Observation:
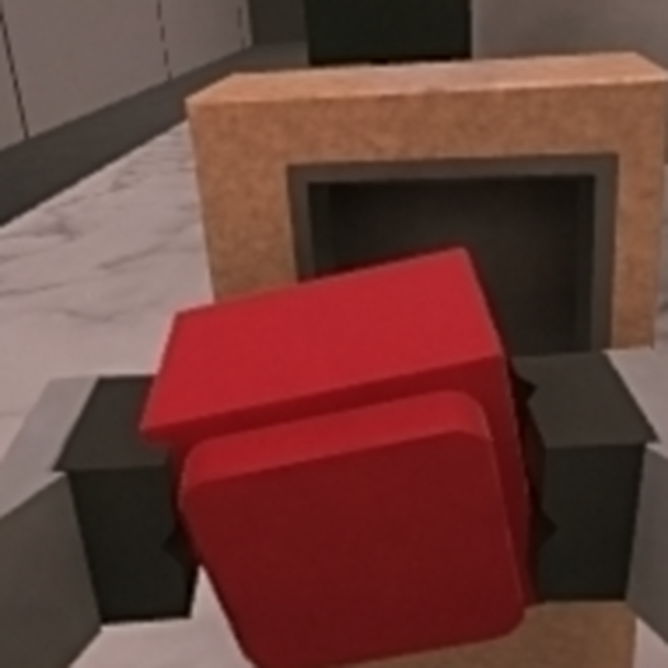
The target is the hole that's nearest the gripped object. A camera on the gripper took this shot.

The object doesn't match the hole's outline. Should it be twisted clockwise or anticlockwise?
clockwise

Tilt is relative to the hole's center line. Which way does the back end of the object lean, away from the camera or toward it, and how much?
Away from the camera, 6 degrees.

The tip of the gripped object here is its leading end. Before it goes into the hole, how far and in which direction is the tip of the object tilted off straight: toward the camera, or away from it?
6° toward the camera

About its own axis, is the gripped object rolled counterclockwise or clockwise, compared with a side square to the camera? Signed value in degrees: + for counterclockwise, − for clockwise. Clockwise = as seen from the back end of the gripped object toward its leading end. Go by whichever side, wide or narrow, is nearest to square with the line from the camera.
10

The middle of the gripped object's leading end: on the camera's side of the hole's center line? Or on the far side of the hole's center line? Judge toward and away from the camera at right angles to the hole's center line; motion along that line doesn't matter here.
far side

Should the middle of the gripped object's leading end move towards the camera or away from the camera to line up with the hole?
towards

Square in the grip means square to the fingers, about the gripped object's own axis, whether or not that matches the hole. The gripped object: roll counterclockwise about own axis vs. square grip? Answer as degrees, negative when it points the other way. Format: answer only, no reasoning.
11

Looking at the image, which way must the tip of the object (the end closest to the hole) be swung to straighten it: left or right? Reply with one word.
right

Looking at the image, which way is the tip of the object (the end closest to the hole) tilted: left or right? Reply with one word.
left
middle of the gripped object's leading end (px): (351, 395)
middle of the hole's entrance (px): (450, 309)
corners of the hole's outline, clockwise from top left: (305, 182), (596, 172), (588, 428), (328, 423)
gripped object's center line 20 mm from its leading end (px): (359, 531)
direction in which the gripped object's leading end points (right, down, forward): [-0.03, -0.45, 0.89]
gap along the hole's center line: 13.1 mm
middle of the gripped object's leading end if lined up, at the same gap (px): (448, 359)
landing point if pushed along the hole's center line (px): (365, 342)
